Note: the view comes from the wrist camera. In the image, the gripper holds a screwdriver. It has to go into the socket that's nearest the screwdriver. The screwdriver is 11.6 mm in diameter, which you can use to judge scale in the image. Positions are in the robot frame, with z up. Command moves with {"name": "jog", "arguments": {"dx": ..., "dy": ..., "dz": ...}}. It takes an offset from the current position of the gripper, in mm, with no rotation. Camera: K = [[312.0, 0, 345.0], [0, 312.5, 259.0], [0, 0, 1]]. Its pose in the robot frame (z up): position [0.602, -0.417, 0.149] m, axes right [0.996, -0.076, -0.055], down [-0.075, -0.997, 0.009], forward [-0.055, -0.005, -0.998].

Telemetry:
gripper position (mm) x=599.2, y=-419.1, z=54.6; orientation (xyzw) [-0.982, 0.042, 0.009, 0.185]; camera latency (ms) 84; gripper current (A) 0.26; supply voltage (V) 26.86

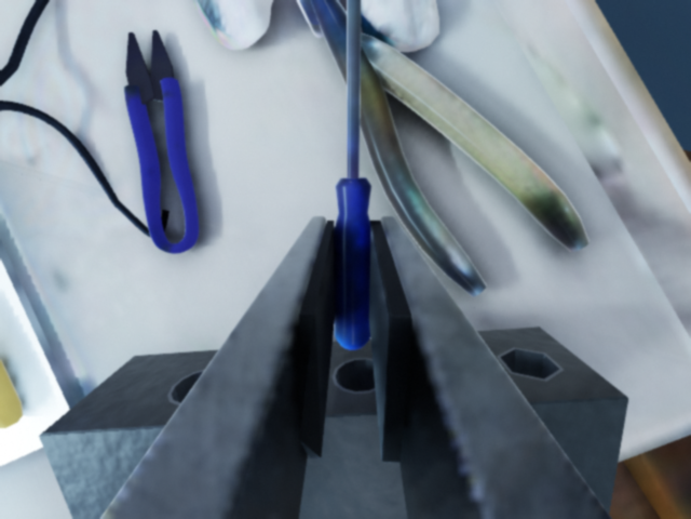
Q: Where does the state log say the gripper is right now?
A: x=599.2, y=-419.1, z=54.6
